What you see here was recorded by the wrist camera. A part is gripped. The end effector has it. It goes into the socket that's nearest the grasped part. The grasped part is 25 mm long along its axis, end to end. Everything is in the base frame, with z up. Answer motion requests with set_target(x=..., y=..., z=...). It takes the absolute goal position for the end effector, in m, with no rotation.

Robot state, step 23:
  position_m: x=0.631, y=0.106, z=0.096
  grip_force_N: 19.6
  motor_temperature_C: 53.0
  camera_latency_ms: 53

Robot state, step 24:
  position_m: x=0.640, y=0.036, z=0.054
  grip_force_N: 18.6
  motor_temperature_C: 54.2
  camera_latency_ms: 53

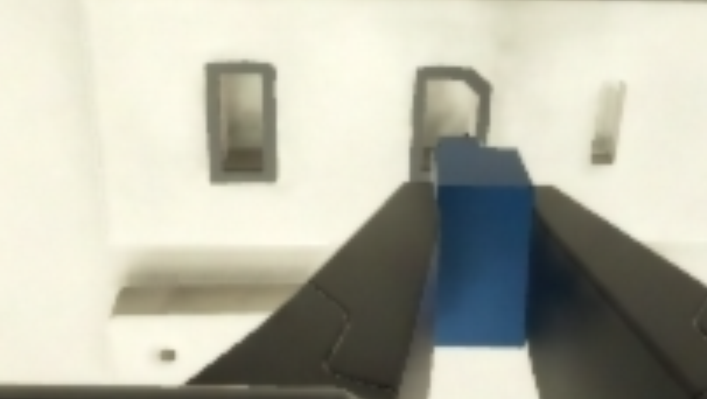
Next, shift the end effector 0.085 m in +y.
set_target(x=0.640, y=0.121, z=0.054)

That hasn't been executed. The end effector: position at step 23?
x=0.631, y=0.106, z=0.096

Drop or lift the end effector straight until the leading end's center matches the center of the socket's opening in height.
set_target(x=0.640, y=0.036, z=0.028)
